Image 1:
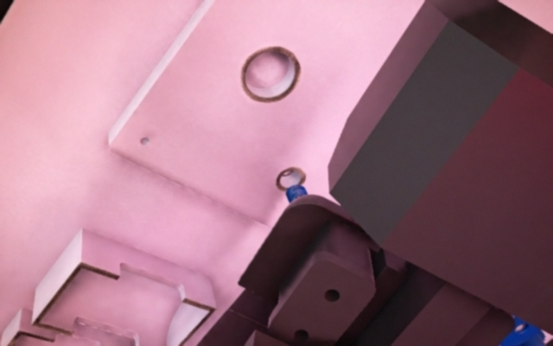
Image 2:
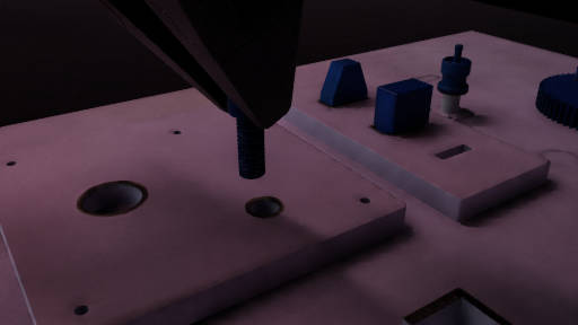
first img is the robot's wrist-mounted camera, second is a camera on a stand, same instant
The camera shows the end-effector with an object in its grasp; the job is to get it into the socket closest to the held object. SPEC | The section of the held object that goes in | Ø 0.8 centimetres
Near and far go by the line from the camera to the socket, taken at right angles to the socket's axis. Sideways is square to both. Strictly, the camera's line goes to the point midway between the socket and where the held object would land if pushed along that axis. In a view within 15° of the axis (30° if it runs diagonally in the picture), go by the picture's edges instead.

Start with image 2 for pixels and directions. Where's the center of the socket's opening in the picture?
(264, 206)

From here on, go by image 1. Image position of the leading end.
(295, 192)

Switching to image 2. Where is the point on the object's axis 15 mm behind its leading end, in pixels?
(250, 127)

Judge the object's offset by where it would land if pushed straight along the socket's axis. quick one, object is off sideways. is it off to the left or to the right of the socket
to the left

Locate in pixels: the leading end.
(252, 172)

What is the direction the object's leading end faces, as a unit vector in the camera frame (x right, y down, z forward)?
[0.00, 0.88, 0.47]

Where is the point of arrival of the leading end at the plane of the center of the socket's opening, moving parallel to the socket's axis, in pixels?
(253, 208)

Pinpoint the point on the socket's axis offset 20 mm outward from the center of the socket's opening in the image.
(263, 149)

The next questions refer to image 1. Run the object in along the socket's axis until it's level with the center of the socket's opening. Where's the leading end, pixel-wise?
(287, 173)

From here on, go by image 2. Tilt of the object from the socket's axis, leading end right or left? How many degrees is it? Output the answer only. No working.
0 deg

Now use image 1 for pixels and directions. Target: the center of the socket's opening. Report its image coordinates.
(290, 179)

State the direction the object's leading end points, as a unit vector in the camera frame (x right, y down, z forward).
[-0.24, -0.57, 0.78]

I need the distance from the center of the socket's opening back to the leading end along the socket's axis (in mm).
13 mm

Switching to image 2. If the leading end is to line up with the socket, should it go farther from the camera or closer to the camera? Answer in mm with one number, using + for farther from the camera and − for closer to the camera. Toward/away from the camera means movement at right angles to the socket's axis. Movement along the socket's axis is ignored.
+1

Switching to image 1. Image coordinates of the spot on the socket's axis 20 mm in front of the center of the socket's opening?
(305, 209)

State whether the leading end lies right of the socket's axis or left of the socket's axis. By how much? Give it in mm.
0 mm

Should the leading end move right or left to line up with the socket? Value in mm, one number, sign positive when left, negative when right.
0

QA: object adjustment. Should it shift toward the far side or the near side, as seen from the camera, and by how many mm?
Far side, 4 mm

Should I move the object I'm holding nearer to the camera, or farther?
I should move it farther.
